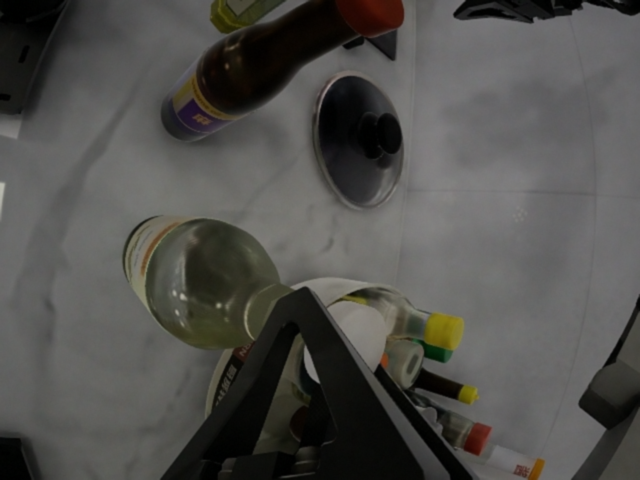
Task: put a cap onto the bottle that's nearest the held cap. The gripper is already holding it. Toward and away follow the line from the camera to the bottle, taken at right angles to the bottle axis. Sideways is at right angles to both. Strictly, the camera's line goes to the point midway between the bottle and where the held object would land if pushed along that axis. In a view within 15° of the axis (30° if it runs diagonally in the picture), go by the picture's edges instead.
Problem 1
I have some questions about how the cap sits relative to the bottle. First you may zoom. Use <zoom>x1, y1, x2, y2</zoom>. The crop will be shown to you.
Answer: <zoom>220, 240, 380, 400</zoom>
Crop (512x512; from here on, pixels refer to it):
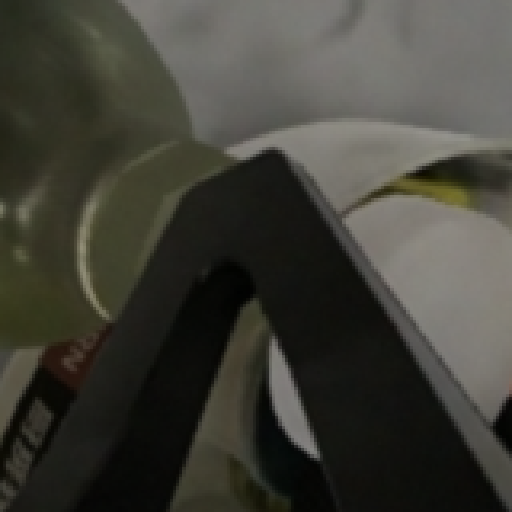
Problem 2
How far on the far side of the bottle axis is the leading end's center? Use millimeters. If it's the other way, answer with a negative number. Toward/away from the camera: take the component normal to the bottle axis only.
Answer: +8.0
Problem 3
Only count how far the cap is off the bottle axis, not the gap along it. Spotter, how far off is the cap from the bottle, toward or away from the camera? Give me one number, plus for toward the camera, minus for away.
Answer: -8.0 mm
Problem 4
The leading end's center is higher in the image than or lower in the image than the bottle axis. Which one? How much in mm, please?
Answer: lower, 0.2 mm
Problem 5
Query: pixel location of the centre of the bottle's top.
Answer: [215, 258]
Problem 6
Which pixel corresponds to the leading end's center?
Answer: [369, 327]
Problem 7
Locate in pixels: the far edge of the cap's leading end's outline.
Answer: [444, 356]
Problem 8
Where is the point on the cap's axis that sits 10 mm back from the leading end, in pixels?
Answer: [437, 355]
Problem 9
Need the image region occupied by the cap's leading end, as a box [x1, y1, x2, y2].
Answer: [262, 192, 459, 455]
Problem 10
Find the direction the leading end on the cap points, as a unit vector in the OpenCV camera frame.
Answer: [-0.68, -0.08, 0.73]
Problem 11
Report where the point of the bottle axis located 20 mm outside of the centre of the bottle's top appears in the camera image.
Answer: [331, 308]
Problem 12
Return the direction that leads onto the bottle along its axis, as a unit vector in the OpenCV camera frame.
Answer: [-0.68, -0.08, 0.72]
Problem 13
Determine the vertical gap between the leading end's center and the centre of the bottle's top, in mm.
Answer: 19.3 mm
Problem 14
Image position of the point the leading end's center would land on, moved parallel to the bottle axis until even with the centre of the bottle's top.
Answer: [258, 279]
